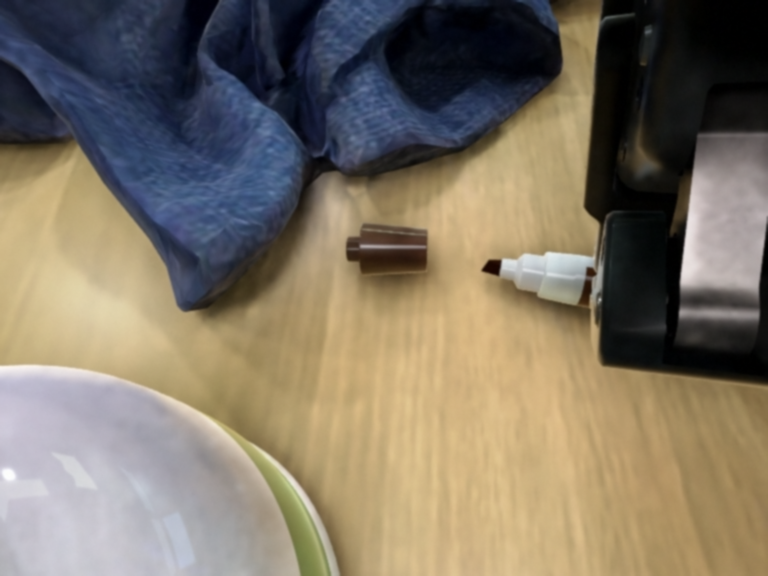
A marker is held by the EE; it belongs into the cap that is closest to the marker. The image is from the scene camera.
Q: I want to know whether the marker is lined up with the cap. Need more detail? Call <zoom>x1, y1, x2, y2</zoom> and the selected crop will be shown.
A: <zoom>390, 170, 600, 380</zoom>
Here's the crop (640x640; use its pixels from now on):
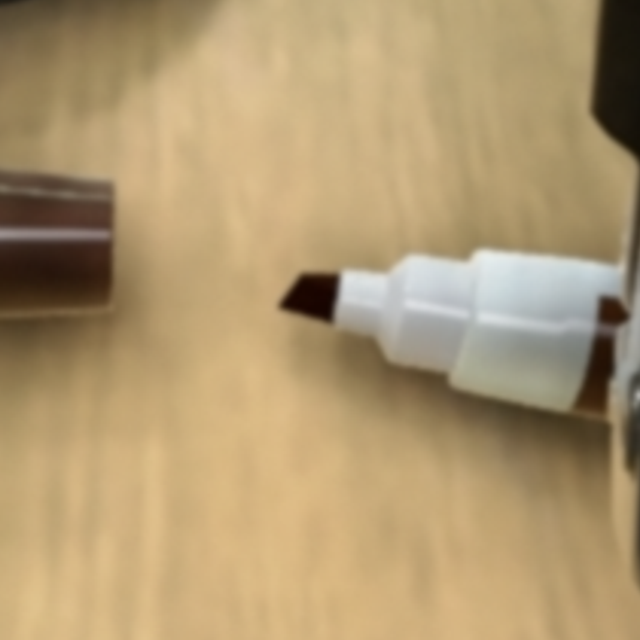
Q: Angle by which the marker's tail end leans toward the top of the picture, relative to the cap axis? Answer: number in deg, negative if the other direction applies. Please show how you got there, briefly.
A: Leading end at (280, 293)
30 mm back along its center line: (548, 336)
If it were straight, that would be at (546, 298)
The difference has a component of 36.6 px toward the bottom of the picture
At about 8.83 px/mm, that's 36.6 / 8.83 = 4.1 mm
Its tail end leans asin(4.1 / 30) = 8° that way, so its leading end points toward the top of the picture
=> -8
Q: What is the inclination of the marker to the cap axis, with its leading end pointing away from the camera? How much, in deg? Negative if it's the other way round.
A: 7
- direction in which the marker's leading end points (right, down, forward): [-0.97, -0.17, 0.19]
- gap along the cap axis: 19.5 mm
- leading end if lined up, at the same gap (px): (282, 248)
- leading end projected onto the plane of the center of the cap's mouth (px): (112, 289)
